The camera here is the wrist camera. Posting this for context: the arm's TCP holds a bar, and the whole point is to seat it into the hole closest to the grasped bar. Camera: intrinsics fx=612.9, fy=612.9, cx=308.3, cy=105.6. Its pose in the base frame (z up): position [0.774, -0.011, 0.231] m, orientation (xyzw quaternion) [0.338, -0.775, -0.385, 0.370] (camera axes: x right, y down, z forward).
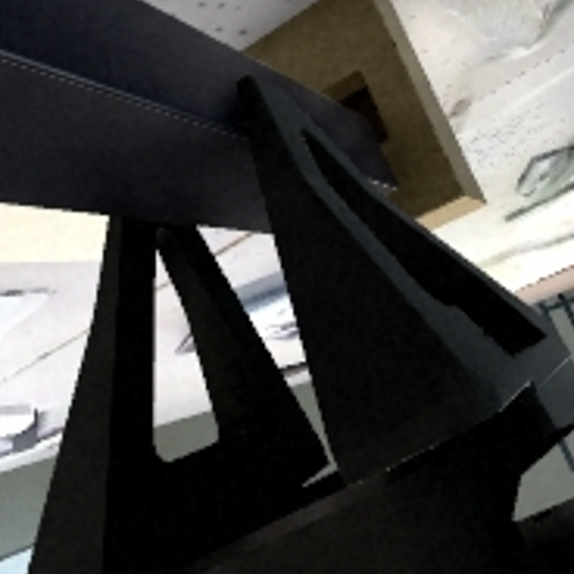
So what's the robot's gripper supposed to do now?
Twist the bar 4.3° clockwise, as seen from its tail end. Move the bar 14.6 mm up in the image and 13.2 mm away from the camera. Then guide it straight in.
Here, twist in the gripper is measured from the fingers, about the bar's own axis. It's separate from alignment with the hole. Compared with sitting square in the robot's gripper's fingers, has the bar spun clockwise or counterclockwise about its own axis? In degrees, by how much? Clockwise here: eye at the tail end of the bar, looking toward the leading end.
2.0° clockwise
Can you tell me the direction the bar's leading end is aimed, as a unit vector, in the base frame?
[-1.00, 0.00, 0.00]
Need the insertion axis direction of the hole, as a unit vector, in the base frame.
[-1.00, 0.00, 0.00]
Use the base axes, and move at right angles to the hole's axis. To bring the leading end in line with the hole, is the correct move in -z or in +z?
-z
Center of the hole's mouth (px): (330, 127)
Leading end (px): (339, 178)
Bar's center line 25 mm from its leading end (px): (298, 165)
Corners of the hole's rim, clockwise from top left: (277, 117), (360, 68), (390, 139), (301, 186)
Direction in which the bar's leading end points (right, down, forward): [0.50, 0.24, 0.83]
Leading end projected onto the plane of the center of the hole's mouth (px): (347, 180)
